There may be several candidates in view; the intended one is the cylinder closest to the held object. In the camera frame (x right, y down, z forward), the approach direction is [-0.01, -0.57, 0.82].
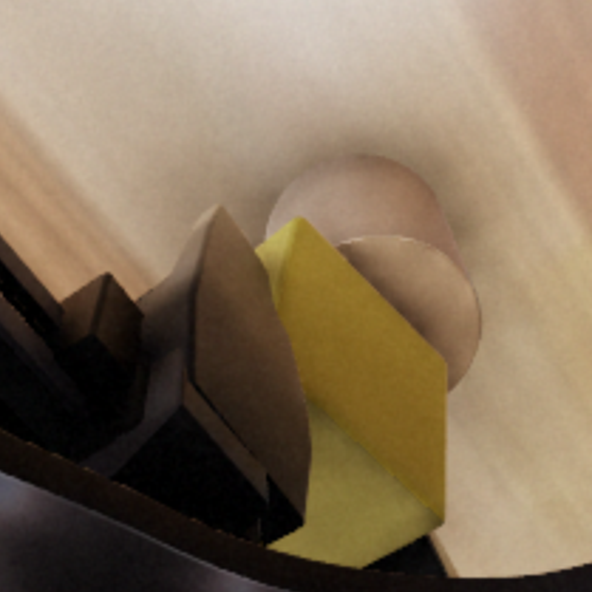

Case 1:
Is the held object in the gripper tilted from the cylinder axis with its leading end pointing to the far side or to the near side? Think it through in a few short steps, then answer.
Leading end at (290, 351)
10 mm back along its center line: (280, 400)
If it were straight, that would be at (293, 393)
The difference has a component of 5.4 px to the far side
At about 7.09 px/mm, that's 5.4 / 7.09 = 0.8 mm
Its rear end leans asin(0.8 / 10) = 5° that way, so its leading end points to the near side
=> near side
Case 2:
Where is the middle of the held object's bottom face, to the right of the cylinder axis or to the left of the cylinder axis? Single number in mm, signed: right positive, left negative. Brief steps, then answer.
Leading end at (290, 351), cylinder at (375, 337)
Gap along the axis ≈ 3.6 mm
Pushed straight on, it lands at (289, 337)
Its miss has a component of 84.5 px left
Scale that way ≈ 7.72 px/mm
Offset = 84.5 / 7.72 = 10.9 mm
=> -10.9
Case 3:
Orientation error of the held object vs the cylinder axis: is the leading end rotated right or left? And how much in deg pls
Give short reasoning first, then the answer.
Leading end at (290, 351)
10 mm back along its center line: (280, 400)
If it were straight, that would be at (293, 393)
The difference has a component of 13.9 px left
At about 8.39 px/mm, that's 13.9 / 8.39 = 1.7 mm
Its rear end leans asin(1.7 / 10) = 10° that way, so its leading end points right
=> right, 10°
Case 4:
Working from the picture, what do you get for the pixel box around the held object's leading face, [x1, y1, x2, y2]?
[136, 208, 451, 467]
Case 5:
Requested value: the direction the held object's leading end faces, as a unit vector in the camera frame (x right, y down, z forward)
[0.14, -0.64, 0.75]
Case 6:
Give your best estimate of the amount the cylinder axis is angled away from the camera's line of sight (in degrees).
30°
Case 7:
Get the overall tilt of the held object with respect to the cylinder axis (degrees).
10°
